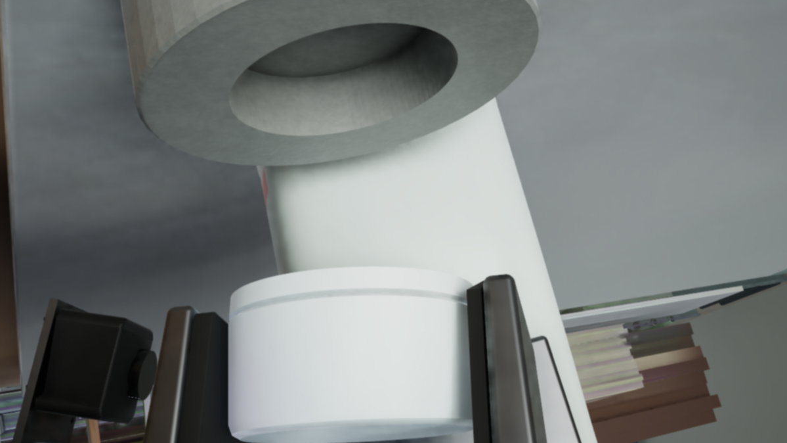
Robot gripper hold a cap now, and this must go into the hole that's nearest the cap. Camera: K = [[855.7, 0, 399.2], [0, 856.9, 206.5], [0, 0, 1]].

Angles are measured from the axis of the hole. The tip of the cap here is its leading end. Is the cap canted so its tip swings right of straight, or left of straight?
Right
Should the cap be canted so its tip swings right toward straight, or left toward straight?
Left
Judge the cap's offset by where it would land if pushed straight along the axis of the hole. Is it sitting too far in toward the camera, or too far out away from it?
Too far in toward the camera
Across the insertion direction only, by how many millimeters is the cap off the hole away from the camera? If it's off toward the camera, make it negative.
-2 mm
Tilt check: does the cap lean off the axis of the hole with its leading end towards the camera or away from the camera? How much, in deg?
away, 1.3 deg
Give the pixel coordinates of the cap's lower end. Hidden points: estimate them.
(353, 297)
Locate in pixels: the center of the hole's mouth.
(345, 85)
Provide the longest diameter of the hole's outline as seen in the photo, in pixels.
233 px
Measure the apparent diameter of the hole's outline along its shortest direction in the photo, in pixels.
103 px
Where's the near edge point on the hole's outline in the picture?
(335, 28)
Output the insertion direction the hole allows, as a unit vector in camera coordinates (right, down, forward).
[-0.22, -0.93, 0.29]
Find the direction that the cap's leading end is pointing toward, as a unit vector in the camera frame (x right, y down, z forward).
[-0.05, -0.95, 0.32]
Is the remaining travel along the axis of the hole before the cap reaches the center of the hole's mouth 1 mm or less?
no
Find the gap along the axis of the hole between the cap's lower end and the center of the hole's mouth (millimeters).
36 mm
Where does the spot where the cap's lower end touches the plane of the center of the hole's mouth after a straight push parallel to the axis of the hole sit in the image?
(308, 89)
